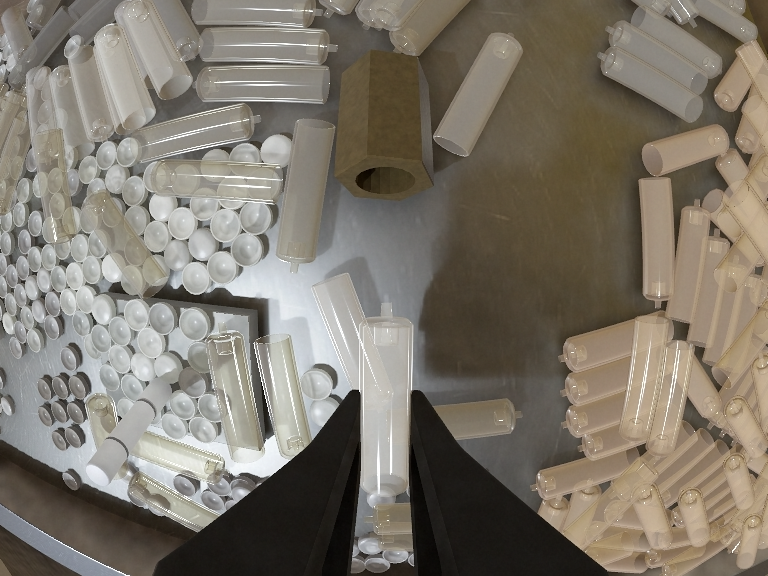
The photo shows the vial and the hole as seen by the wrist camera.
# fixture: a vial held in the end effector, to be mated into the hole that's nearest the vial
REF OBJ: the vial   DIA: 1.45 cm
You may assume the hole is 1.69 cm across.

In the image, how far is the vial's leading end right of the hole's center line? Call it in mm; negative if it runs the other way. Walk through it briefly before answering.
Leading end at (386, 302), hole at (385, 181)
Gap along the axis ≈ 33.8 mm
Pushed straight in, it lands at (387, 186)
Its miss has a component of 1.9 px right
Scale that way ≈ 3.53 px/mm
Offset = 1.9 / 3.53 = 0.5 mm
Answer: 0.5

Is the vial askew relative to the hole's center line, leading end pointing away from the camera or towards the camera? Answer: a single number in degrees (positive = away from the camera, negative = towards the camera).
-14

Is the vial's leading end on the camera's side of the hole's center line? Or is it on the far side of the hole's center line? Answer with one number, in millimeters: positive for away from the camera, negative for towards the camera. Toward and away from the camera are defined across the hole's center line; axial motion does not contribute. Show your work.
Leading end at (386, 302), hole at (385, 181)
Gap along the axis ≈ 33.8 mm
Pushed straight in, it lands at (387, 186)
Its miss has a component of 4.9 px away from the camera
Scale that way ≈ 1.58 px/mm
Offset = 4.9 / 1.58 = 3.1 mm
Answer: 3.1

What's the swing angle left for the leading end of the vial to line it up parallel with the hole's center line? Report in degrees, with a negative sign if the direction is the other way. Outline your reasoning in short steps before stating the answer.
Leading end at (386, 302)
50 mm back along its center line: (384, 473)
If it were straight, that would be at (385, 490)
The difference has a component of 0.5 px left
At about 3.63 px/mm, that's 0.5 / 3.63 = 0.1 mm
Its tail end leans asin(0.1 / 50) = 0° that way
Answer: 0
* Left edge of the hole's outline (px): (355, 181)
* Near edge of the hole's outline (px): (385, 166)
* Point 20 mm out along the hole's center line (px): (384, 249)
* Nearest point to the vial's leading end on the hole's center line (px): (384, 300)
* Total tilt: 14°
